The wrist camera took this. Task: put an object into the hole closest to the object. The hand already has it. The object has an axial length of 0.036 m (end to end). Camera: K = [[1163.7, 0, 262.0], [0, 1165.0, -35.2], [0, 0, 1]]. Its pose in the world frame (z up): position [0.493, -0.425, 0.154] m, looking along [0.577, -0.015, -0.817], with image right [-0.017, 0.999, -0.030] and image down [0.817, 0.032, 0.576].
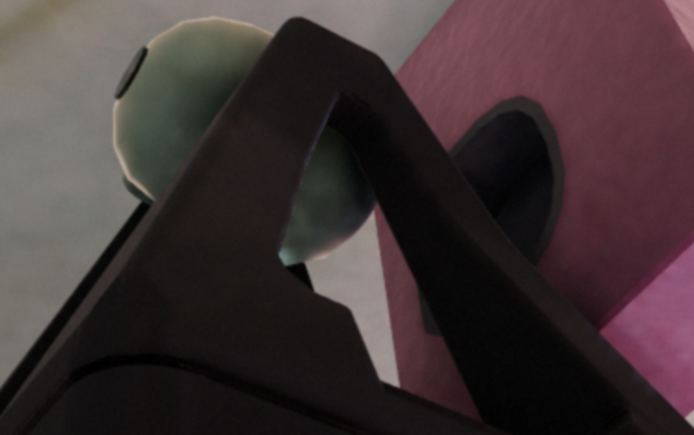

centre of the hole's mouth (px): (480, 214)
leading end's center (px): (365, 205)
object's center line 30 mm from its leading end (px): (170, 95)
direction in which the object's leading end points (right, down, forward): [0.85, 0.51, 0.16]
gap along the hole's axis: 12.5 mm
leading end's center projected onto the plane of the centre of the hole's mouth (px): (442, 241)
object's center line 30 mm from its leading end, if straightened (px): (166, 113)
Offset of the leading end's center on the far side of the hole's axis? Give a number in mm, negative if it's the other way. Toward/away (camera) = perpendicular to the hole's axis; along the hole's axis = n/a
6.2
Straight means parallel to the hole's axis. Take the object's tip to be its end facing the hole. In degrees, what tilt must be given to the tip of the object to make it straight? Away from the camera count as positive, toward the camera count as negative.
+6°
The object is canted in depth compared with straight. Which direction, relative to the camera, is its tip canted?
Toward the camera
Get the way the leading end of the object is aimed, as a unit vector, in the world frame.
[0.49, 0.86, 0.13]
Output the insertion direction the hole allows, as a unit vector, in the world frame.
[0.51, 0.86, 0.00]
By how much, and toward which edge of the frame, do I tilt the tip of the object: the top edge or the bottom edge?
4° toward the top edge
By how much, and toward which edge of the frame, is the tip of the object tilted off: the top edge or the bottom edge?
4° toward the bottom edge
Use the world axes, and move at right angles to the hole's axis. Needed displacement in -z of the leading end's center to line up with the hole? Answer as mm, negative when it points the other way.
-1.4
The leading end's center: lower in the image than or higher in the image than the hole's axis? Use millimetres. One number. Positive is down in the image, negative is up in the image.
5.4
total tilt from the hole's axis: 8 degrees
